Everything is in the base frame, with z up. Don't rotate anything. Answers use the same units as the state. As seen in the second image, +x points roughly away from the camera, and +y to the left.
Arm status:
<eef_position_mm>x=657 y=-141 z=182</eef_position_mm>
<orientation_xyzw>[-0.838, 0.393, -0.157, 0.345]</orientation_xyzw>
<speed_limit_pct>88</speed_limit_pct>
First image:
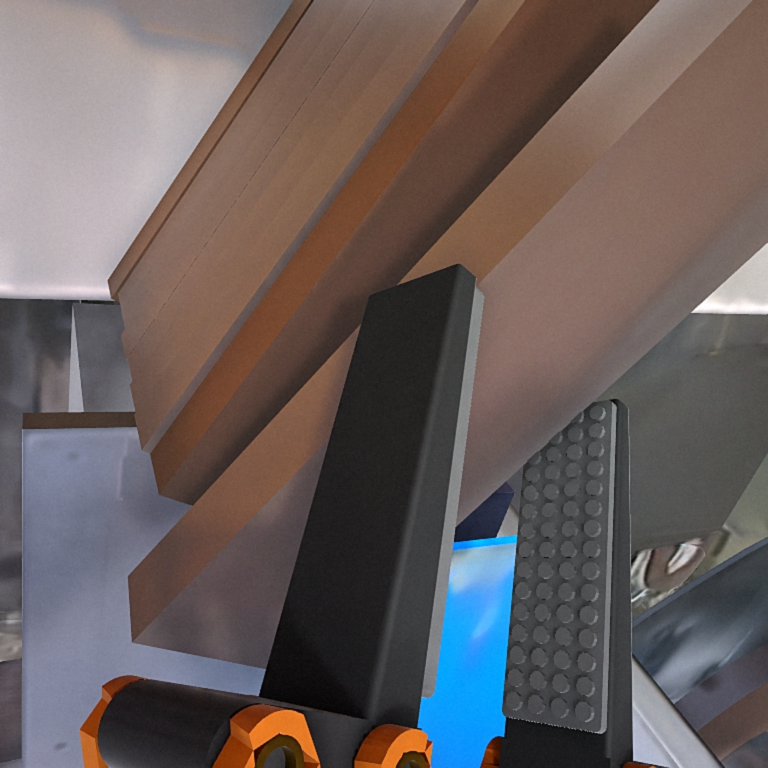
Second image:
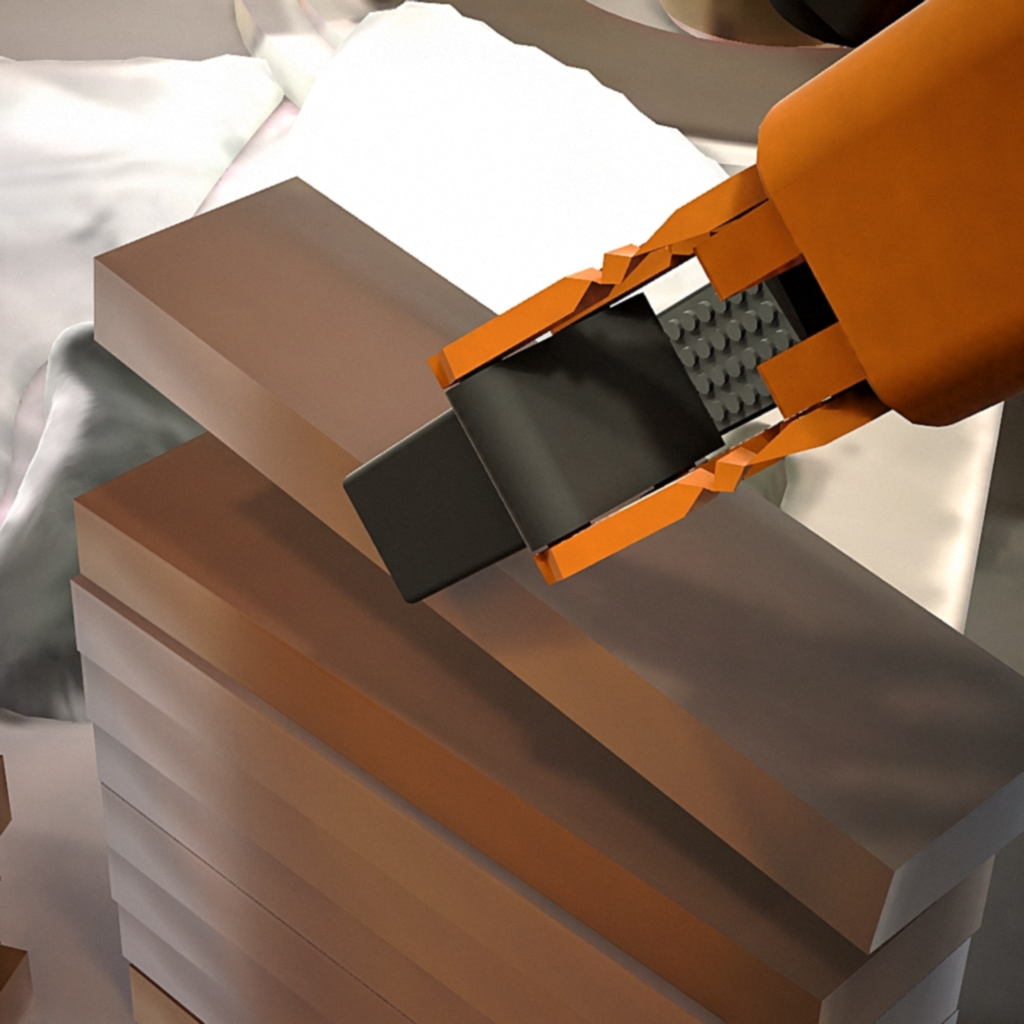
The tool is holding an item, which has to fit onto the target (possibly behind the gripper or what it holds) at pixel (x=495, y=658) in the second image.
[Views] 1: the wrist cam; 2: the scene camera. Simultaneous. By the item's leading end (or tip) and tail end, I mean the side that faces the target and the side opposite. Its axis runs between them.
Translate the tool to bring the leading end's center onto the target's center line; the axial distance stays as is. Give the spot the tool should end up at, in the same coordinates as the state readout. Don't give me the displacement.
x=667 y=-136 z=182
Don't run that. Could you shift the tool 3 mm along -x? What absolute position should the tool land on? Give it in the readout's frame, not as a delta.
x=654 y=-141 z=182
